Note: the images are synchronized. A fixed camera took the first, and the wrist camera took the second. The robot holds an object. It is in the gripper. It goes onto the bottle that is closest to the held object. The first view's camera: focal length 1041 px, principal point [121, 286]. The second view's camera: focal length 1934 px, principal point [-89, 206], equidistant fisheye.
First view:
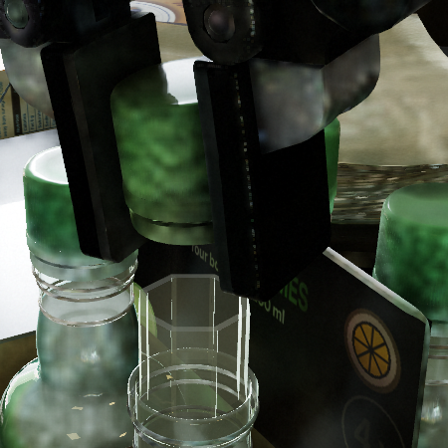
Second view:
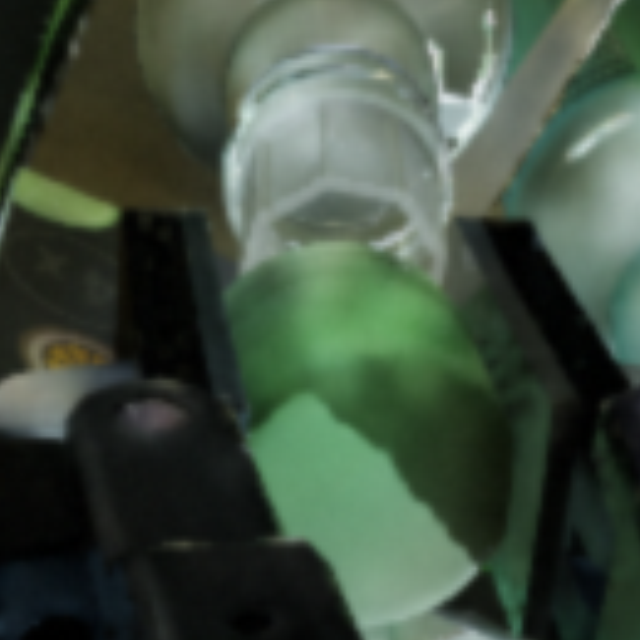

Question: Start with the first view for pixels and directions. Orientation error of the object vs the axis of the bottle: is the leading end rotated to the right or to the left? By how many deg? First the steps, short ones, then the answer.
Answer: Leading end at [205, 210]
20 mm back along its center line: [189, 96]
If it were straight, that would be at [207, 95]
The difference has a component of 17.5 px to the left
At about 6.38 px/mm, that's 17.5 / 6.38 = 2.7 mm
Its tail end leans asin(2.7 / 20) = 8° that way, so its leading end points to the right
=> 8° right

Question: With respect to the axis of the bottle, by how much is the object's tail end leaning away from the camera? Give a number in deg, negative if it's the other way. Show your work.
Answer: If it were straight, the object would be seen about 64° from end-on
It's seen about 65° from end-on
Its tail end leans 65 - 64 = 1° further from the camera, so its leading end points nearer to the camera
=> +1

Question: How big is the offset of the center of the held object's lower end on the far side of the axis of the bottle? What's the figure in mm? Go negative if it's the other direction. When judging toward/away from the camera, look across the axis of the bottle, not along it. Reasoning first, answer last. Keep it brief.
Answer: The first view: leading end at [205, 210], bottle at [193, 301]
The second view: leading end at [327, 370], bottle at [343, 271]
Let g be the gap along the axis, d the offset away from the first view's camera, and s the offset to the right in the first view
s ≈ 1.8 mm
In the first view it looks 15.2 mm out along the axis: 0.85 g + 0.52 d = 15.2
In the second view it looks 8.7 mm out along the axis: 0.46 g + 0.79 d + 0.4 s = 8.7
Solving: g = 18.2 mm, d = -0.5 mm
=> -0.5

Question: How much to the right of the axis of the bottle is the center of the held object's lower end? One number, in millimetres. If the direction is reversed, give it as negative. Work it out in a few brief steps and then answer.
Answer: Leading end at [205, 210], bottle at [193, 301]
Gap along the axis ≈ 18.1 mm
Pushed straight on, it lands at [204, 303]
Its miss has a component of 10.5 px to the right
Scale that way ≈ 5.71 px/mm
Offset = 10.5 / 5.71 = 1.8 mm
=> +1.8
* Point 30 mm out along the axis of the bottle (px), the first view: [195, 142]
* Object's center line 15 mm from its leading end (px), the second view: [353, 453]
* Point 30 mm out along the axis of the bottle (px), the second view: [352, 438]
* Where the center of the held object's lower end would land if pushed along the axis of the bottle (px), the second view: [323, 275]
